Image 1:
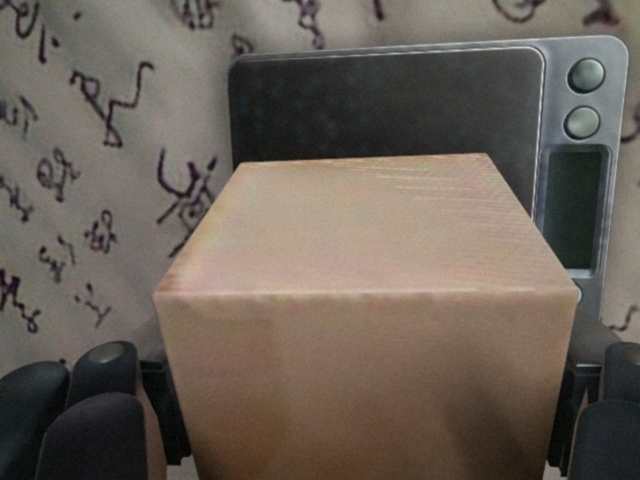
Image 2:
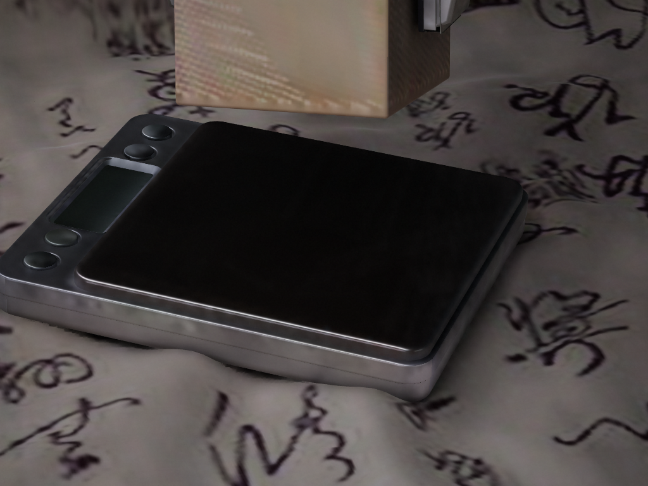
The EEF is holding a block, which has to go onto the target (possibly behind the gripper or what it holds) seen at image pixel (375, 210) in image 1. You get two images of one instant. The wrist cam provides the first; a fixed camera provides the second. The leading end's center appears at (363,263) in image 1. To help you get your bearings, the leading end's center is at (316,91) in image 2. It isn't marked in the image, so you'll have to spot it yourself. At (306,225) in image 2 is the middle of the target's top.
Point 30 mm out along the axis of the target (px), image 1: (361,230)
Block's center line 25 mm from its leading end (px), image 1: (363,319)
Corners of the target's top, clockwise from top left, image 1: (224,59), (548,41), (524,361), (243,339)
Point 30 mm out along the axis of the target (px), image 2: (311,129)
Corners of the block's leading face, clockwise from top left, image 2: (174,105), (251,66), (450,78), (388,119)
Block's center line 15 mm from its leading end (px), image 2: (315,37)
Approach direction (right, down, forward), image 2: [-0.05, 0.87, 0.50]
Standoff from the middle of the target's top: 38 mm
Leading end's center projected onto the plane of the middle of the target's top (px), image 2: (310,212)
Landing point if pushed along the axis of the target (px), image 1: (379,232)

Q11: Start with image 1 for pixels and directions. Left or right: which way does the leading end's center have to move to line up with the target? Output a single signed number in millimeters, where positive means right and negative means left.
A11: -2

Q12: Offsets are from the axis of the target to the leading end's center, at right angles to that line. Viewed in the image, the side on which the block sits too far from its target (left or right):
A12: Right

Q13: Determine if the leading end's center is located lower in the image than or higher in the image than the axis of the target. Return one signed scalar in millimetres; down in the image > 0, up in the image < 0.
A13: 7

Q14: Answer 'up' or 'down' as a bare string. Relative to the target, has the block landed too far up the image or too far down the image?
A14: down

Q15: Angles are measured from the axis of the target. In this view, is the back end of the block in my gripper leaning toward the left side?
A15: No

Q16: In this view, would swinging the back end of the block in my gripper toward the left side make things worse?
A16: No

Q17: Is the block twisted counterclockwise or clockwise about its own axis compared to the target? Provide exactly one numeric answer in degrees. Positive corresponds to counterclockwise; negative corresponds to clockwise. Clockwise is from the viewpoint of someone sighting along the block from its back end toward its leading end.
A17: 0

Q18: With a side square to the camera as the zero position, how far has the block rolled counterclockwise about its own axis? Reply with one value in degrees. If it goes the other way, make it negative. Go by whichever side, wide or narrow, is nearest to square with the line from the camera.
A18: 2

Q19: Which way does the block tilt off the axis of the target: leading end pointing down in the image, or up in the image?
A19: Up

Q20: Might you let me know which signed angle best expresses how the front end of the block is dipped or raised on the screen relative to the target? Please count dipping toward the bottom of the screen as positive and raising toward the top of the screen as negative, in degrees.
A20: -13°

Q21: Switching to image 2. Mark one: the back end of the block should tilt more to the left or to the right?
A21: right
